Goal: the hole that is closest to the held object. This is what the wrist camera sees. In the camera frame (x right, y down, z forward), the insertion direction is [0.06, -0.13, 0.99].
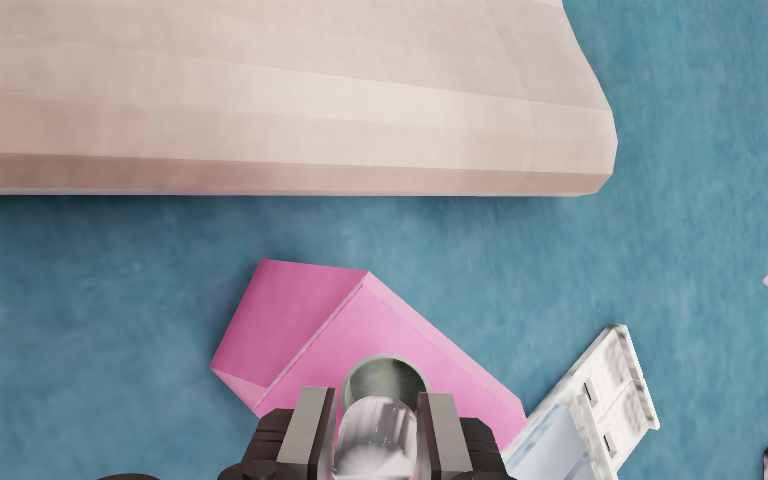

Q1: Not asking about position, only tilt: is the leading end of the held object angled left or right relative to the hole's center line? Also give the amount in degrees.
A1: right, 1 deg
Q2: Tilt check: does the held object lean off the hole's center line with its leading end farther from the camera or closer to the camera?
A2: closer
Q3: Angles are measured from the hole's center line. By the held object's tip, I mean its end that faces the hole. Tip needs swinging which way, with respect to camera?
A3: Away from the camera.
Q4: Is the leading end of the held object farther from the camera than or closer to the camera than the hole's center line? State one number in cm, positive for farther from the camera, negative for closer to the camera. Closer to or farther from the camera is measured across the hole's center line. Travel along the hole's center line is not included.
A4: 0.16
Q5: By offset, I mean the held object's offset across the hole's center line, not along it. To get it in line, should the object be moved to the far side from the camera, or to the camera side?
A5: To the camera side, 1.6 mm.
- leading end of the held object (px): (380, 432)
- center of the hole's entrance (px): (385, 397)
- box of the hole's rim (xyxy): [344, 357, 427, 437]
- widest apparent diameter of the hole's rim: 83 px
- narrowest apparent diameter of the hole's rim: 79 px
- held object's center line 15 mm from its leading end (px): (373, 467)
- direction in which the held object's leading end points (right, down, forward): [0.09, -0.20, 0.98]
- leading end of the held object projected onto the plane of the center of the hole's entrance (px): (385, 404)
